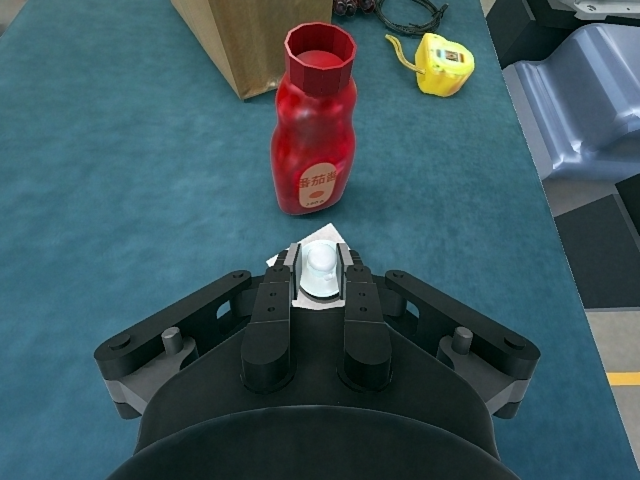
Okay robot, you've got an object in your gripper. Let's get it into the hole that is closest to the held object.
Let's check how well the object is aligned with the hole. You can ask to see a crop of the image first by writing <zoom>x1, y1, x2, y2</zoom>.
<zoom>260, 220, 370, 330</zoom>
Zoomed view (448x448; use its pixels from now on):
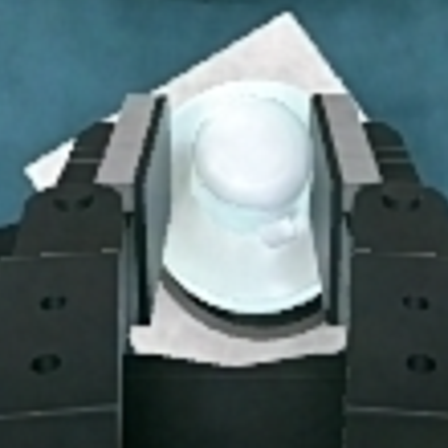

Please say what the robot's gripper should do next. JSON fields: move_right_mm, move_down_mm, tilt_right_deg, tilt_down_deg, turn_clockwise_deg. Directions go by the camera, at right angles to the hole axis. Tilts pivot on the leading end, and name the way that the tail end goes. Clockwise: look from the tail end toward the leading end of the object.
{"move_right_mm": 2.3, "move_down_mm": 0.6, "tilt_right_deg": 6, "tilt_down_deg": 3, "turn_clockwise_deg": 0}
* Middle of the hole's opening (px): (261, 219)
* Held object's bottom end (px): (255, 205)
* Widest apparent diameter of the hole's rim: 212 px
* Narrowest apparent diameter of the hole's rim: 206 px
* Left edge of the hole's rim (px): (155, 217)
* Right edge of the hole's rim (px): (365, 220)
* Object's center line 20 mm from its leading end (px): (253, 175)
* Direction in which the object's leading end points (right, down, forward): [0.03, 0.38, 0.92]
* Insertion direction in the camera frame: [-0.08, 0.33, 0.94]
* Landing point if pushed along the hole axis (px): (250, 216)
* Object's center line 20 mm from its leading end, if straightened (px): (265, 182)
